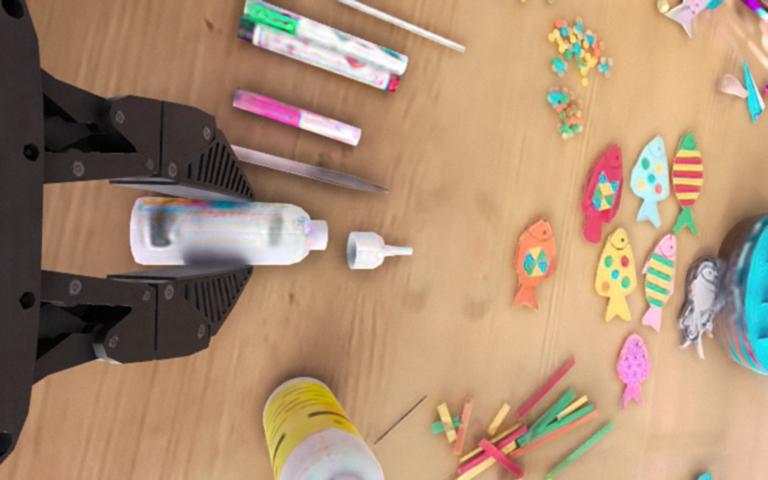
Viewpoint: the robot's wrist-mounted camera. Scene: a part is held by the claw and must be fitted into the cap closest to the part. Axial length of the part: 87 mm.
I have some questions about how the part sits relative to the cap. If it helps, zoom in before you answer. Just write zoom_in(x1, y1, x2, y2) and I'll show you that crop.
zoom_in(200, 160, 380, 340)
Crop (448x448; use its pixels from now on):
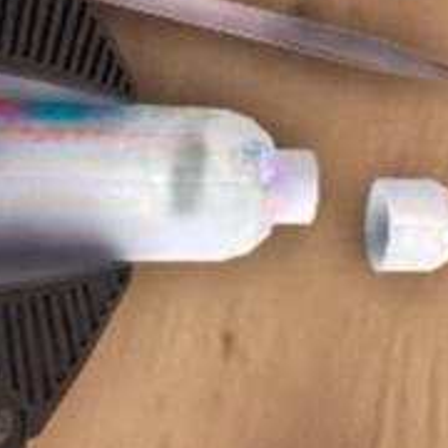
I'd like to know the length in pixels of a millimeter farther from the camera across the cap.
1.3
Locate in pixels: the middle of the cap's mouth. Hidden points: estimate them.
(377, 224)
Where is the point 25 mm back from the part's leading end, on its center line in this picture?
(188, 184)
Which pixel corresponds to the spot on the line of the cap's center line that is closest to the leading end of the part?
(310, 223)
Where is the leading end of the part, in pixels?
(309, 187)
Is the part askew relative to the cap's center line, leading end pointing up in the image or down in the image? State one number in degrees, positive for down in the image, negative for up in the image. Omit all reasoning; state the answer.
0
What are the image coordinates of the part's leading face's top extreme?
(310, 150)
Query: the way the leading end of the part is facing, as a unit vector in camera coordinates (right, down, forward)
[0.93, 0.02, 0.37]
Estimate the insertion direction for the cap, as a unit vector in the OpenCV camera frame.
[0.93, 0.02, 0.36]
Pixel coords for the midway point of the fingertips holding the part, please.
(66, 181)
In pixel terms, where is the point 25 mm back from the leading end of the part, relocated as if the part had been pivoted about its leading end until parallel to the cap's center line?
(188, 183)
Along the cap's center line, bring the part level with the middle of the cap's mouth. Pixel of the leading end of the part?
(376, 189)
